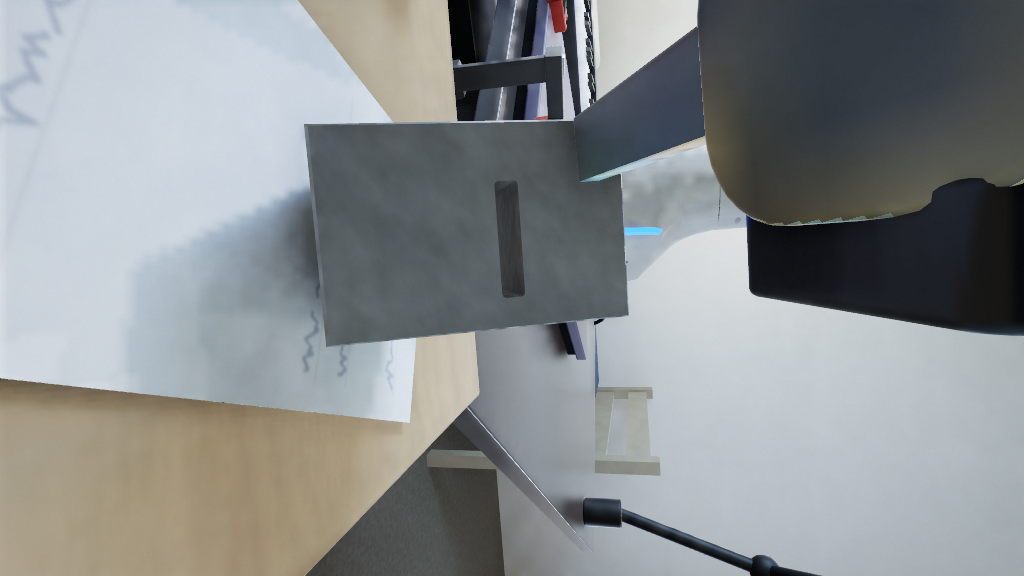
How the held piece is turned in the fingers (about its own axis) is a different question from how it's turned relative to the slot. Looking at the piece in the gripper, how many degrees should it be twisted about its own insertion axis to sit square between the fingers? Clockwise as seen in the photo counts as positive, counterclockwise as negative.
2.2°
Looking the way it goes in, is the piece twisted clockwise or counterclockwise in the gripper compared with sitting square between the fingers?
It's twisted counterclockwise in the gripper.
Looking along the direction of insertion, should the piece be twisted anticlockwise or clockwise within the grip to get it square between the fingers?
clockwise
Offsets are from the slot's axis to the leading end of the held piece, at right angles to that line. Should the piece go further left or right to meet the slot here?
left
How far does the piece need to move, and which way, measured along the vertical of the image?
11.2 mm toward the bottom
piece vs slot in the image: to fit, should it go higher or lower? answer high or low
low
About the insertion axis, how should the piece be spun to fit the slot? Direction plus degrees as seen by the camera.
CW 2.3°
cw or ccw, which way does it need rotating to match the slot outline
cw
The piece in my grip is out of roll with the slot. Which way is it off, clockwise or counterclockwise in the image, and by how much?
Counterclockwise, by 2.3°.
